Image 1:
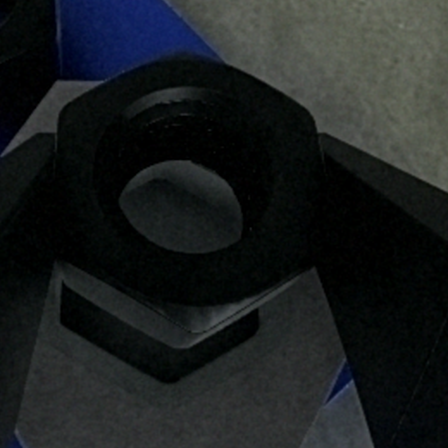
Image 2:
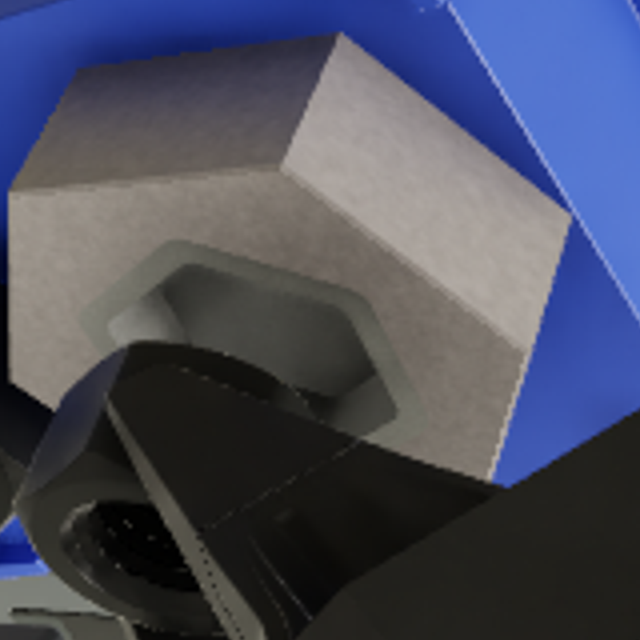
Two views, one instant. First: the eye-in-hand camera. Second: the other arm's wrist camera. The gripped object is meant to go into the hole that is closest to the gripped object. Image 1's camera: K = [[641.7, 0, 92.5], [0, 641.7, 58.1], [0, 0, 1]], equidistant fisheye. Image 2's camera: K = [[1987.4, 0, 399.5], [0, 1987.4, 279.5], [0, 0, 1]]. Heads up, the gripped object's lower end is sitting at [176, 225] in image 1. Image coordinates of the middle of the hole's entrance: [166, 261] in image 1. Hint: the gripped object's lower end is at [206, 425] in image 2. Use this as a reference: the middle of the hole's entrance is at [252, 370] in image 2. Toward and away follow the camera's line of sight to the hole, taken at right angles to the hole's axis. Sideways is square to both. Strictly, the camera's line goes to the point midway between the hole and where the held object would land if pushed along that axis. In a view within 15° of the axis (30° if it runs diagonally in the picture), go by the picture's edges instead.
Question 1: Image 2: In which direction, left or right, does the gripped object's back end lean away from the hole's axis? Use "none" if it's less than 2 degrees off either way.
none
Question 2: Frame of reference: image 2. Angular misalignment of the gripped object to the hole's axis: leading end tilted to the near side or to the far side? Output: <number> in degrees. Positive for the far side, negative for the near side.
0
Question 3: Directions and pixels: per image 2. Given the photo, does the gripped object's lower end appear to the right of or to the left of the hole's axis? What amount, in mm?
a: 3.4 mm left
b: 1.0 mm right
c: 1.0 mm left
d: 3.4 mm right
a
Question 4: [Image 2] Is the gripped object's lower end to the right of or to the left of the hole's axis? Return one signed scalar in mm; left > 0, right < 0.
+3.4
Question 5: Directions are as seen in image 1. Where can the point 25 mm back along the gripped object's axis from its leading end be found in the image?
[192, 178]
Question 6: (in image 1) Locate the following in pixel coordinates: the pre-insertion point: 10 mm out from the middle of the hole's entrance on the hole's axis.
[171, 248]
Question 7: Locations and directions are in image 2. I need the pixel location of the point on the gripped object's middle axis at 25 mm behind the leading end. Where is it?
[156, 551]
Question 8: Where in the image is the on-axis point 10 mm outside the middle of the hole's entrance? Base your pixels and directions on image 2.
[233, 416]
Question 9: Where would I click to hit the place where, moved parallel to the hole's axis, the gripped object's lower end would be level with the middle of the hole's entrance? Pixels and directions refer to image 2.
[233, 361]
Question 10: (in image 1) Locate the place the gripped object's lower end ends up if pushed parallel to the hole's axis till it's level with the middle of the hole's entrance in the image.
[169, 246]
